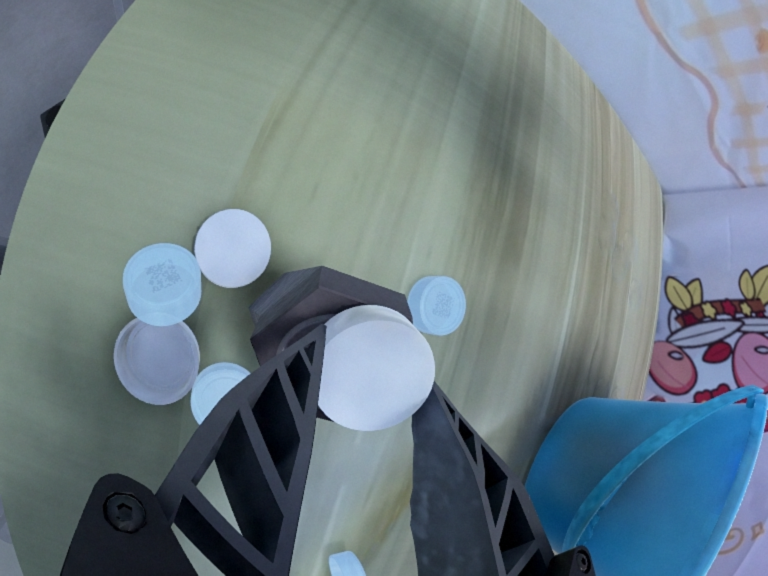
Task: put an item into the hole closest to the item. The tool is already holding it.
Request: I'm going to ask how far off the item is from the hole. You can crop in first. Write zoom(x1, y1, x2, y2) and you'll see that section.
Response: zoom(180, 190, 520, 530)
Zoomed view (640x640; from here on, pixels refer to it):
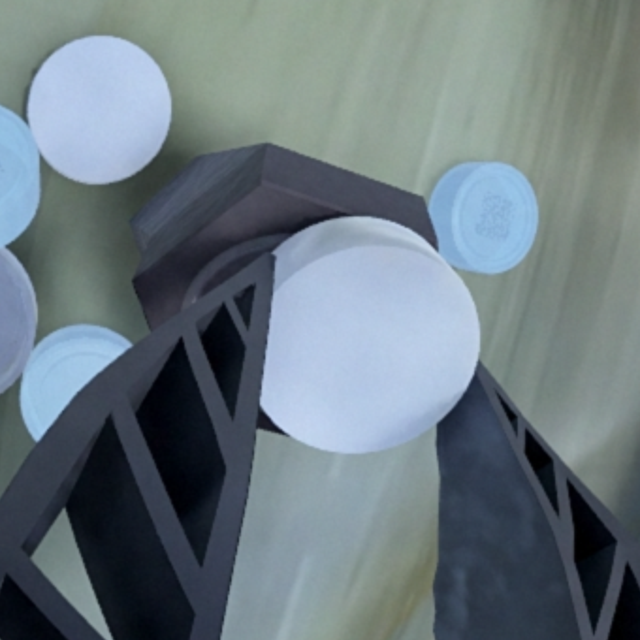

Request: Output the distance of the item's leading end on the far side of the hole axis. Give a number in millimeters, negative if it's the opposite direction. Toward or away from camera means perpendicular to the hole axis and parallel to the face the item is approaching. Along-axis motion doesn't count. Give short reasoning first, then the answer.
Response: Leading end at (351, 320), hole at (296, 335)
Gap along the axis ≈ 5.1 mm
Pushed straight in, it lands at (349, 300)
Its miss has a component of 33.9 px towards the camera
Scale that way ≈ 5.02 px/mm
Offset = 33.9 / 5.02 = 6.8 mm
Answer: -6.8

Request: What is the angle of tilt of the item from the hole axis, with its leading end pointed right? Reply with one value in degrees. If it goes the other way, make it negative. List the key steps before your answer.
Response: Leading end at (351, 320)
10 mm back along its center line: (365, 351)
If it were straight, that would be at (355, 364)
The difference has a component of 10.0 px right
At about 7.4 px/mm, that's 10.0 / 7.4 = 1.4 mm
Its back end leans asin(1.4 / 10) = 8° that way, so its leading end points left
Answer: -8

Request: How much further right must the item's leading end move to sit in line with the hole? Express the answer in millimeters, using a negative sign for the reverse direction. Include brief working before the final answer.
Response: Leading end at (351, 320), hole at (296, 335)
Gap along the axis ≈ 5.1 mm
Pushed straight in, it lands at (349, 300)
Its miss has a component of 54.1 px right
Scale that way ≈ 6.34 px/mm
Offset = 54.1 / 6.34 = 8.5 mm
Answer: -8.5

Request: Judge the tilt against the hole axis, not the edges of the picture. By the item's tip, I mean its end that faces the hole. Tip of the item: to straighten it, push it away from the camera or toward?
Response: Toward

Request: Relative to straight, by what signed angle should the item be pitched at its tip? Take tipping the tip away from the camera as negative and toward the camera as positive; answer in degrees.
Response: +12°
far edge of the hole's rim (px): (301, 411)
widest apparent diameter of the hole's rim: 216 px
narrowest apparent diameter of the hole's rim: 168 px
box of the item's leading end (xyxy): [242, 216, 454, 412]
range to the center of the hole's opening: 10.3 cm
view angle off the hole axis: 39°
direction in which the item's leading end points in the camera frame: [-0.23, -0.22, 0.95]
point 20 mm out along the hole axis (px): (294, 426)
